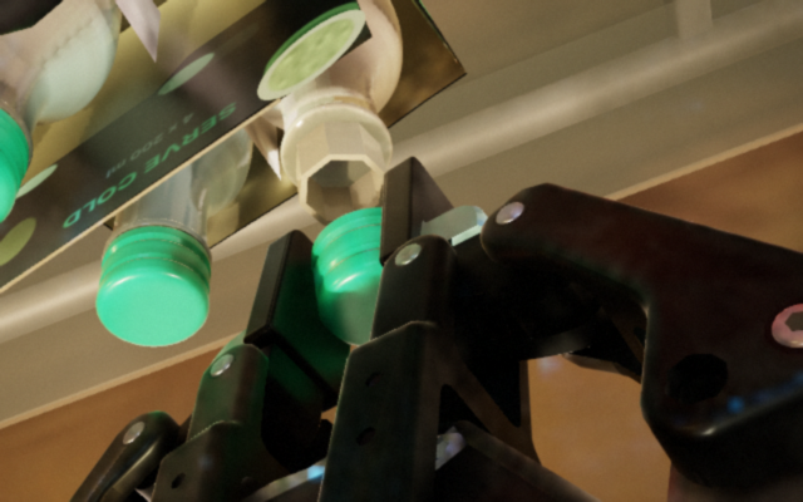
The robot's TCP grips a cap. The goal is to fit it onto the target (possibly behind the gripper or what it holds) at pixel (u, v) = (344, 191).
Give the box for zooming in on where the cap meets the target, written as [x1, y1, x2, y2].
[230, 80, 440, 290]
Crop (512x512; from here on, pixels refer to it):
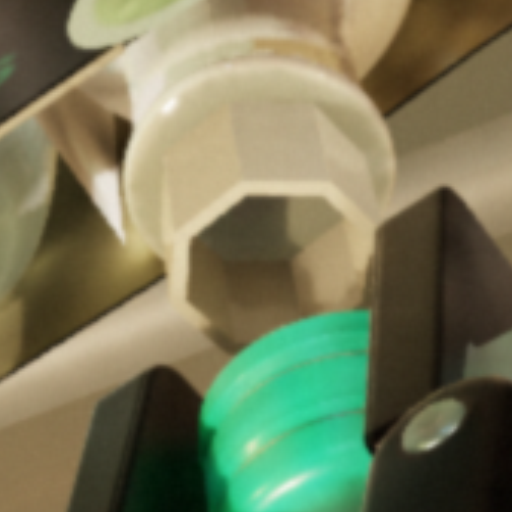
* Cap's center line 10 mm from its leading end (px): (360, 502)

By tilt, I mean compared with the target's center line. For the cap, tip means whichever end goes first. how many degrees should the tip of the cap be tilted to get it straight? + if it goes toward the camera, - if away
-4.8°
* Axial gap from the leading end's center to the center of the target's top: 14 mm
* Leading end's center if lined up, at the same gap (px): (296, 367)
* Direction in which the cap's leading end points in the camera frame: [-0.17, -0.70, 0.69]
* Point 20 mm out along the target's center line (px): (304, 413)
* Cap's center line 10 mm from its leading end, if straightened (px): (359, 495)
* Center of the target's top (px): (277, 270)

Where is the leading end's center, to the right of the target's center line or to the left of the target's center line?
Right

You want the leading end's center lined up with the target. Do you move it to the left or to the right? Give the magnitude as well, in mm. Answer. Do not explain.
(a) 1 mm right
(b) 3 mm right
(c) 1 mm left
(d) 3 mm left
d
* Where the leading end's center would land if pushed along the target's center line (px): (322, 320)

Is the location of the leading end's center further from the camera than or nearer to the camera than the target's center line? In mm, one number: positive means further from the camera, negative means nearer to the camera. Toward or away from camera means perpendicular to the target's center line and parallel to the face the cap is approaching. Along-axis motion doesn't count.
7

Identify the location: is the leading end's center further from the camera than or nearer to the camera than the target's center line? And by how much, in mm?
Further, 7 mm
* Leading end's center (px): (343, 417)
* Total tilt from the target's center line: 4.8 degrees
